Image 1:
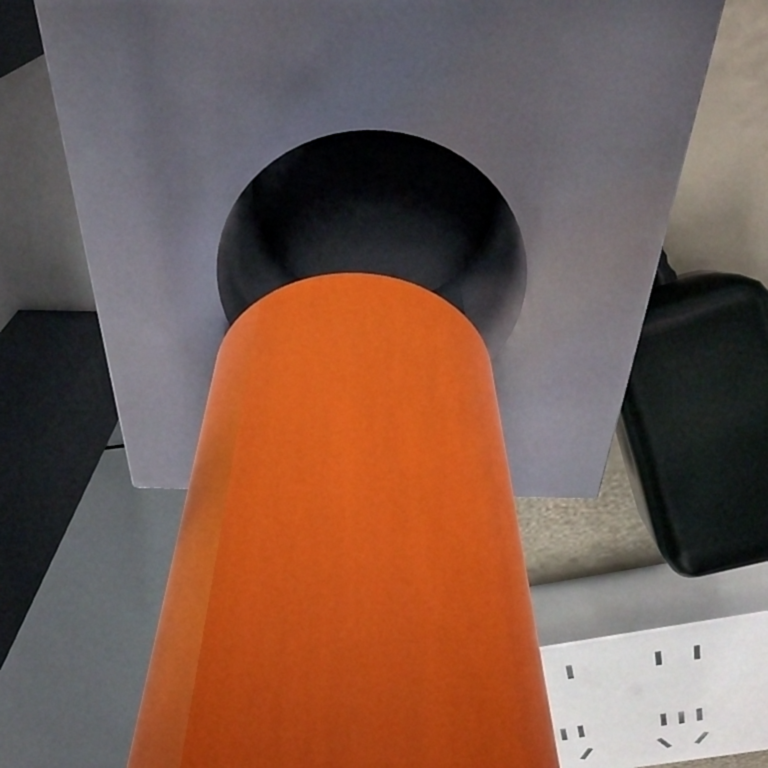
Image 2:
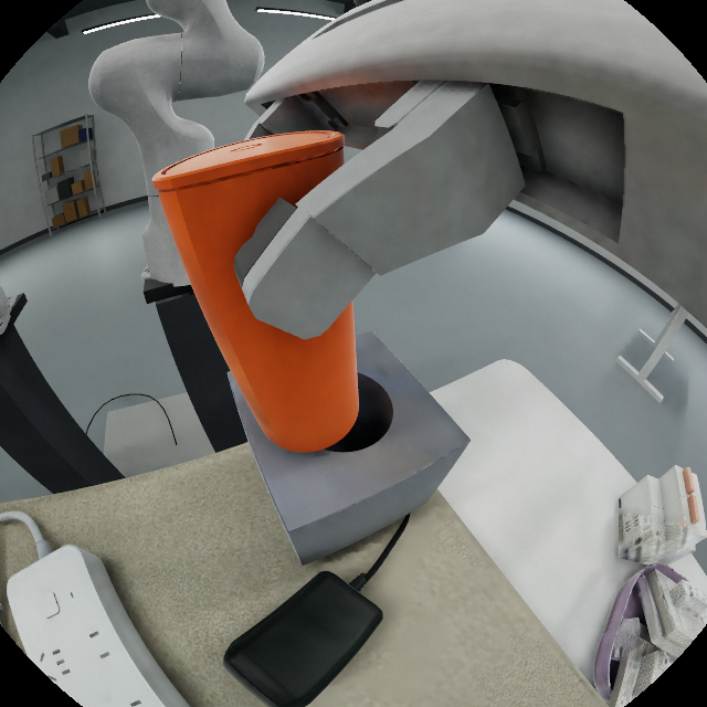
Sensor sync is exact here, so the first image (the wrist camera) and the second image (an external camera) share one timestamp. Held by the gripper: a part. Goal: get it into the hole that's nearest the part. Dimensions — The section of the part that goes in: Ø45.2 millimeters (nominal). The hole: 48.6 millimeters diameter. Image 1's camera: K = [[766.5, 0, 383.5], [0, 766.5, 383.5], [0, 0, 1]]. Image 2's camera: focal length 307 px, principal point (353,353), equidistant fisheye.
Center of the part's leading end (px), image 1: (354,383)
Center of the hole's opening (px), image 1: (371,285)
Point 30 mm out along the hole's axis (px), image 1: (370,391)
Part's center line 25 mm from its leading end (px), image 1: (351,503)
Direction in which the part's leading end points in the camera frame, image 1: [-0.01, -0.69, 0.73]
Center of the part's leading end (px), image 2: (307,407)
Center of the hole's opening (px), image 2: (340,407)
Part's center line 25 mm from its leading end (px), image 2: (297,370)
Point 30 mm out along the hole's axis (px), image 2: (345,360)
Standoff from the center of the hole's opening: 5 mm
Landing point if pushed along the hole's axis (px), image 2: (308,413)
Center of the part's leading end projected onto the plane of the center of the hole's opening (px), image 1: (355,366)

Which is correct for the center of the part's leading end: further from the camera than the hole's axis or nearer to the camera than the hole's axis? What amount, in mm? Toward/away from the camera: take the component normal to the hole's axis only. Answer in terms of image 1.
16 mm further

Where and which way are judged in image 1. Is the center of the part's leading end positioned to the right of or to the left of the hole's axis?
Left

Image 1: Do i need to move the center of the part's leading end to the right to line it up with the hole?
Yes

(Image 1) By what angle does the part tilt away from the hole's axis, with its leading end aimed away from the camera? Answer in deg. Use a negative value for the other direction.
-9

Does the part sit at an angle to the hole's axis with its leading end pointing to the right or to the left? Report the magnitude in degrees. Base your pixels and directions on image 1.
1° left

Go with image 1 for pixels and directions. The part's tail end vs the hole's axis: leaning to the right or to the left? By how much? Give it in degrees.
1° right
